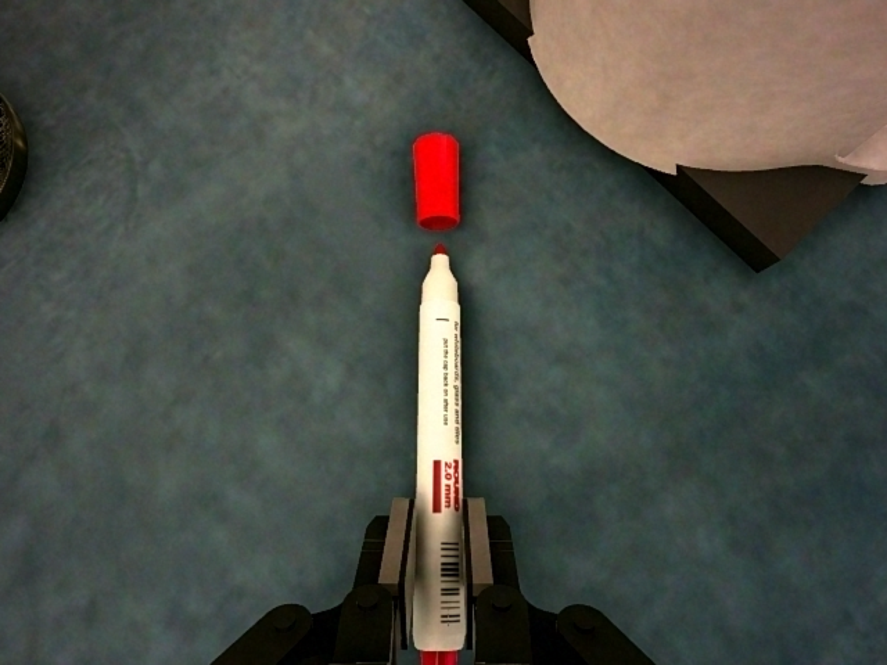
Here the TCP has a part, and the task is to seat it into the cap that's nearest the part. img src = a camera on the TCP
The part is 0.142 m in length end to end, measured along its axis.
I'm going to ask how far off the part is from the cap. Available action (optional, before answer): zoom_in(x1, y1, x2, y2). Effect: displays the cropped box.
zoom_in(370, 190, 510, 330)
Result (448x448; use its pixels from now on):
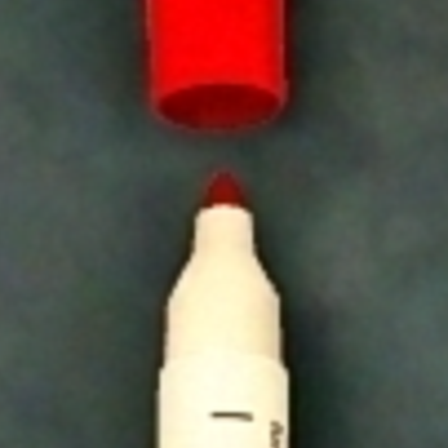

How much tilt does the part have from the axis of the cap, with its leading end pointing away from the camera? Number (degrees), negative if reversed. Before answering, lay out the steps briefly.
If it were straight, the part would be seen about 71° from end-on
It's seen about 59° from end-on
Its rear end leans 71 - 59 = 12° nearer to the camera, so its leading end points further from the camera
So: 12

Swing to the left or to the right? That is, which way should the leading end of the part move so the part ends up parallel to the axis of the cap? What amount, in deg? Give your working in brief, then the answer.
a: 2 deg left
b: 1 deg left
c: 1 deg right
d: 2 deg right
Leading end at (224, 175)
20 mm back along its center line: (223, 327)
If it were straight, that would be at (229, 339)
The difference has a component of 5.7 px to the left
At about 8.68 px/mm, that's 5.7 / 8.68 = 0.7 mm
Its rear end leans asin(0.7 / 20) = 2° that way, so its leading end points to the right
So: a

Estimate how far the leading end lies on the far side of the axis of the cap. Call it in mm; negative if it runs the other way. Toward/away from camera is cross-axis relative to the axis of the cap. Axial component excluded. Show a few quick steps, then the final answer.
Leading end at (224, 175), cap at (218, 106)
Gap along the axis ≈ 6.5 mm
Pushed straight in, it lands at (222, 123)
Its miss has a component of 16.9 px further from the camera
Scale that way ≈ 3.14 px/mm
Offset = 16.9 / 3.14 = 5.4 mm
So: 5.4

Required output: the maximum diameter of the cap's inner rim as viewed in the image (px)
115 px

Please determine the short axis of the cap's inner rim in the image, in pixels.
43 px

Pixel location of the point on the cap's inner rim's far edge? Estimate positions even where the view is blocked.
(219, 127)

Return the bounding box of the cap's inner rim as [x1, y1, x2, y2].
[161, 84, 276, 127]

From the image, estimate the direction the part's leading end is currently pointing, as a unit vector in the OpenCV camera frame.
[0.00, -0.93, 0.38]

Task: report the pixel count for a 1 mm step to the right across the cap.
8.6
